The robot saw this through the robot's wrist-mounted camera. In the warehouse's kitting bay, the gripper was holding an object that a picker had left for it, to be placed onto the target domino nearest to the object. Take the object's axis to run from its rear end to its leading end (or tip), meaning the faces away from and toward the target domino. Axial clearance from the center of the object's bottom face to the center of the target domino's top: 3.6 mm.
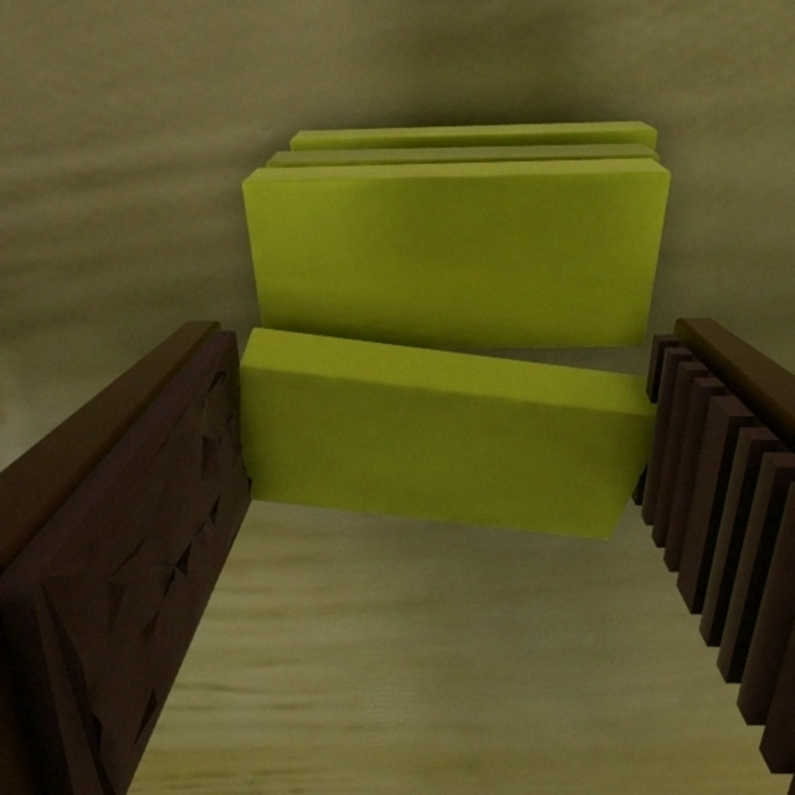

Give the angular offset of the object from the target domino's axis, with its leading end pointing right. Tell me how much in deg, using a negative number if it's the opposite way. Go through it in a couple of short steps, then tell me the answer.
Leading end at [441, 419]
10 mm back along its center line: [442, 478]
If it were straight, that would be at [442, 467]
The difference has a component of 0.7 px left
At about 9.22 px/mm, that's 0.7 / 9.22 = 0.1 mm
Its rear end leans asin(0.1 / 10) = 1° that way, so its leading end points right
So: 1
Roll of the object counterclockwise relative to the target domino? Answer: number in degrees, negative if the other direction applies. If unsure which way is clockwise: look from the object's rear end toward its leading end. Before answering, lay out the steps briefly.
Across its leading end, its midline runs from [253, 396] to [623, 441]
Matched to the target domino, that would run from [255, 420] to [631, 417]
So it's rolled about 10° clockwise
So: -10
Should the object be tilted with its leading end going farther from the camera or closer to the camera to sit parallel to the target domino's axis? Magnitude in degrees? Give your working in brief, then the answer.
If it were straight, the object would be seen about 32° from end-on
It's seen about 40° from end-on
Its rear end leans 40 - 32 = 8° farther from the camera, so its leading end points closer to the camera
So: farther, 8°
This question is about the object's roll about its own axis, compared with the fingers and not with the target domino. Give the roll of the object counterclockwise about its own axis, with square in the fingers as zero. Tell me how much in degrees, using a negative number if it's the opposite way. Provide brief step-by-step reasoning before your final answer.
Across its leading end, its midline runs from [253, 396] to [623, 441]
Square in the fingers, that would run from [255, 419] to [631, 419]
So it's rolled about 9° clockwise
So: -9
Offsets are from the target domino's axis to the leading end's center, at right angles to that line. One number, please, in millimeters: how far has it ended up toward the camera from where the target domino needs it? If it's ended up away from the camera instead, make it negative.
-17.5 mm
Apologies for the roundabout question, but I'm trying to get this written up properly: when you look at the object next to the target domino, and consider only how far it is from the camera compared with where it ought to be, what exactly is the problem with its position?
It's too far from the camera
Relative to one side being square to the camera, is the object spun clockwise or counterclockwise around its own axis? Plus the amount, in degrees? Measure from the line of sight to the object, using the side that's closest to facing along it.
clockwise, 11°
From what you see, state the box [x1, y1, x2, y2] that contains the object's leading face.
[253, 325, 653, 497]
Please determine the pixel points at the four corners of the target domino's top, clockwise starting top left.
[238, 179], [674, 169], [645, 349], [263, 353]
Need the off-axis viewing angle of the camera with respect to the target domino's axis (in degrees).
19°
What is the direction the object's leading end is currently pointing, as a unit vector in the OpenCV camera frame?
[0.03, -0.62, 0.78]
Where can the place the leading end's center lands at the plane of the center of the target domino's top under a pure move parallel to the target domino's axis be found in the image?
[440, 404]
